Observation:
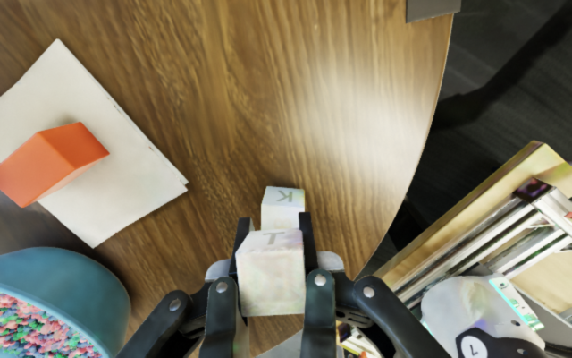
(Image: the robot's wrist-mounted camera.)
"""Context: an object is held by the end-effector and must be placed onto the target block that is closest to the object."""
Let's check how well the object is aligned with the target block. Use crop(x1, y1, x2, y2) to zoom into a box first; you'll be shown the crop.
crop(190, 140, 400, 350)
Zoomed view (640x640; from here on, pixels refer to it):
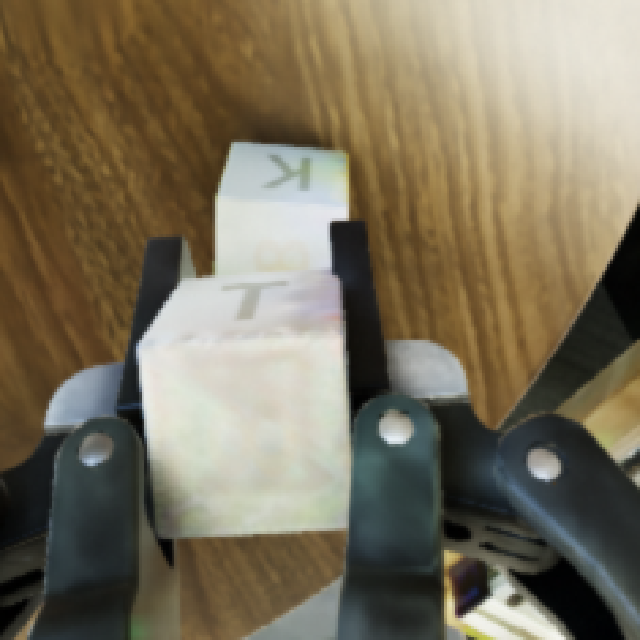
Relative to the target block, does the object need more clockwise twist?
Yes.
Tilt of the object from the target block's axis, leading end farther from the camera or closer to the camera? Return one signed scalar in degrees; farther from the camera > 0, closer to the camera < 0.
20
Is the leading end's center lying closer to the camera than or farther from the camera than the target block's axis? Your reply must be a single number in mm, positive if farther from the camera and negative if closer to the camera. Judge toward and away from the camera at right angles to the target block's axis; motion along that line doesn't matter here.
-3.9
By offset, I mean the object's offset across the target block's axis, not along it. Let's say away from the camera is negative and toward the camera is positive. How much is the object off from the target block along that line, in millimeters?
+3.9 mm
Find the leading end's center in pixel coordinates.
(266, 350)
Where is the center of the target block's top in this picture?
(278, 258)
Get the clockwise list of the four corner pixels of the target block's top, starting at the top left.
(214, 197), (349, 208), (338, 315), (213, 303)
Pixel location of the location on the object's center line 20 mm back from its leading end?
(254, 401)
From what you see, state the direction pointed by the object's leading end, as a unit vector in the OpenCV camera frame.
[0.06, -0.08, 0.99]
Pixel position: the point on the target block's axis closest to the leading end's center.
(263, 365)
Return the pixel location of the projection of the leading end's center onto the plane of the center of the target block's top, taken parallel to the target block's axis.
(280, 244)
